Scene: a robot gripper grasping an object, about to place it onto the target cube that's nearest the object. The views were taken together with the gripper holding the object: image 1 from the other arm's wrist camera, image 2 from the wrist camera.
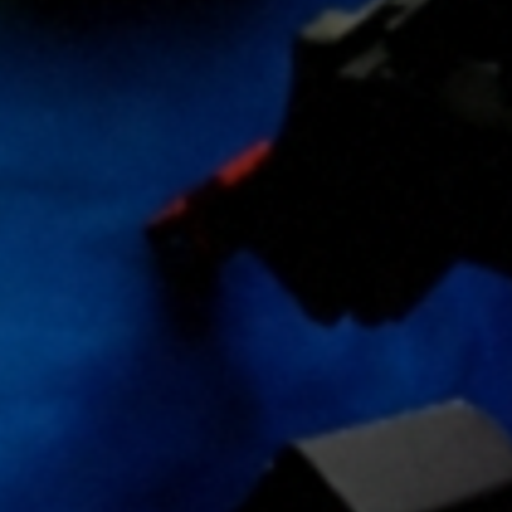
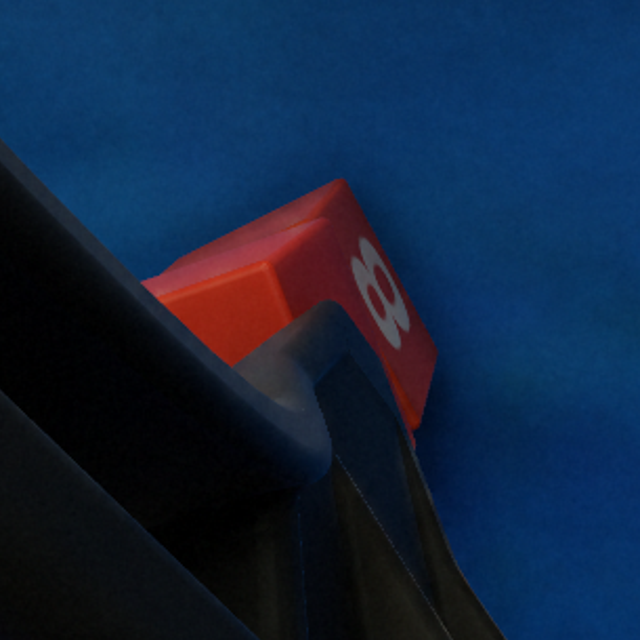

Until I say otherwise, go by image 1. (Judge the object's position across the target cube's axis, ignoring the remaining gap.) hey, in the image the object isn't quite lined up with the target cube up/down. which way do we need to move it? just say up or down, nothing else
down

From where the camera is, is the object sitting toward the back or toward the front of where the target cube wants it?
back

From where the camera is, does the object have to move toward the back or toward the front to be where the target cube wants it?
front

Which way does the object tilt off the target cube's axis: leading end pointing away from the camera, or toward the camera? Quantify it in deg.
Away, 2°

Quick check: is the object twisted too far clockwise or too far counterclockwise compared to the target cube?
clockwise

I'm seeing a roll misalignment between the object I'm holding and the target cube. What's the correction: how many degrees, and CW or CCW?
6° CCW
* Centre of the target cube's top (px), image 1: (217, 222)
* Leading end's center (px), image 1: (224, 213)
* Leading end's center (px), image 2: (262, 365)
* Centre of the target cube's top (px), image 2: (262, 370)
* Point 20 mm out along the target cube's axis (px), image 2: (225, 429)
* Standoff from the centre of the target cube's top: 4.6 mm
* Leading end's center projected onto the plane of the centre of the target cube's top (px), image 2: (270, 354)
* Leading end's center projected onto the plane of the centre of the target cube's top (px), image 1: (218, 216)

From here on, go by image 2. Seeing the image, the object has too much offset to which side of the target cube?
The right

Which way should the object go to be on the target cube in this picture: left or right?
left
